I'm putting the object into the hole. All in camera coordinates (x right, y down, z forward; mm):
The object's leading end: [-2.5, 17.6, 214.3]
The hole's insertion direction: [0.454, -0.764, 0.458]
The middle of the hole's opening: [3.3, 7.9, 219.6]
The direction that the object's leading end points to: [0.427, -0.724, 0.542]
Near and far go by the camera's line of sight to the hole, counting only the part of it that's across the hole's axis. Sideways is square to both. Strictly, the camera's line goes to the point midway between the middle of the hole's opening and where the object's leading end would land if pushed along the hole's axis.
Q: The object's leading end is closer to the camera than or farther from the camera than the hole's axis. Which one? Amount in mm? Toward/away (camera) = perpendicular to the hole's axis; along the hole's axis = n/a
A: farther, 0.5 mm
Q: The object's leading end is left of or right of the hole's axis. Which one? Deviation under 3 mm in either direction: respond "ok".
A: ok
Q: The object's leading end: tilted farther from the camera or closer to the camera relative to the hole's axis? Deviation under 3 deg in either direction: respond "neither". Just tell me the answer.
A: farther
